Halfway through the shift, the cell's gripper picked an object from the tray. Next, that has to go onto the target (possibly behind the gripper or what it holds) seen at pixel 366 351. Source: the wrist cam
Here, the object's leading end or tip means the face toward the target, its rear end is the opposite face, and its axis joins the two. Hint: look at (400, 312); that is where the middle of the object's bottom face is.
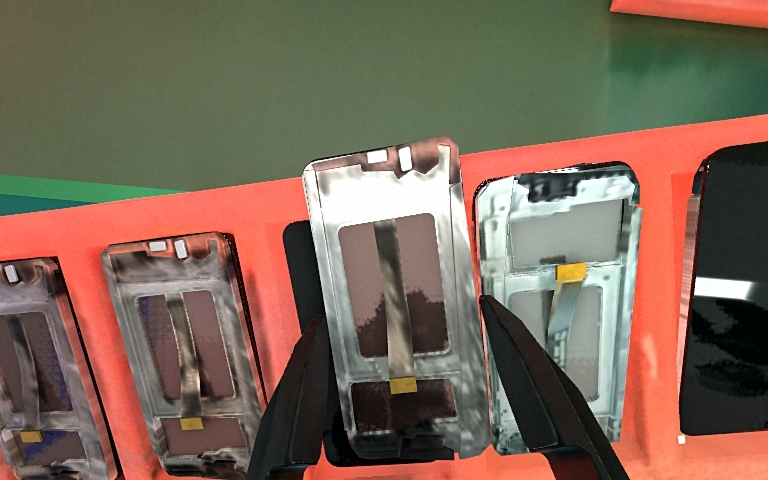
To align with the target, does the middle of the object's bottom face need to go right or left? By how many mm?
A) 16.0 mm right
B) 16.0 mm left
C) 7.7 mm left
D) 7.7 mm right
B

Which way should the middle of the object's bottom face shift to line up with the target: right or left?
left

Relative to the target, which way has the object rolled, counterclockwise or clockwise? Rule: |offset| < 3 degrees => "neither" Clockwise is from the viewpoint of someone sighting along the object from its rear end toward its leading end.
neither

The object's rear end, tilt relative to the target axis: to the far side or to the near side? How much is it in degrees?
near side, 2 degrees

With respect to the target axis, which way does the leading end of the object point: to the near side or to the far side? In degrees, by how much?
far side, 2 degrees

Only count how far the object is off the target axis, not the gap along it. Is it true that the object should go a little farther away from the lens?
Yes

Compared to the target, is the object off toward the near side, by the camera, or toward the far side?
Toward the near side, 32.3 mm.

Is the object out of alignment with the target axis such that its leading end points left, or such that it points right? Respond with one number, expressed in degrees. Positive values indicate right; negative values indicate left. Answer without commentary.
0

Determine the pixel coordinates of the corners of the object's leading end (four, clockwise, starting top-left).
(299, 161), (459, 135), (490, 445), (353, 455)

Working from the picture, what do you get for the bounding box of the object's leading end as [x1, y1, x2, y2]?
[299, 135, 490, 455]

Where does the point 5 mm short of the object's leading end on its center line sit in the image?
(400, 316)

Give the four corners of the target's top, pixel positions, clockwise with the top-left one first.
(278, 223), (415, 205), (443, 462), (327, 468)

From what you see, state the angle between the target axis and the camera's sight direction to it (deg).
36 degrees

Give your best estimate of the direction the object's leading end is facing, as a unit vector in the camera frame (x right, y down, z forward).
[0.05, -0.13, 0.99]

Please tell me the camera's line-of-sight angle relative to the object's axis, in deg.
25 degrees

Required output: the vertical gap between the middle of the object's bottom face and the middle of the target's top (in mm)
12.2 mm

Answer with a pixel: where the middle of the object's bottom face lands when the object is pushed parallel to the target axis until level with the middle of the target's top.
(400, 301)

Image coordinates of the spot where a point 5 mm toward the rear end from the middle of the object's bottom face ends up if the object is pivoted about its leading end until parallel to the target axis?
(400, 317)

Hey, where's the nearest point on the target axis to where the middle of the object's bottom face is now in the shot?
(363, 366)

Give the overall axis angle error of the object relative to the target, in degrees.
2 degrees

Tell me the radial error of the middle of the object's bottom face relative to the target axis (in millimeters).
36.0 mm
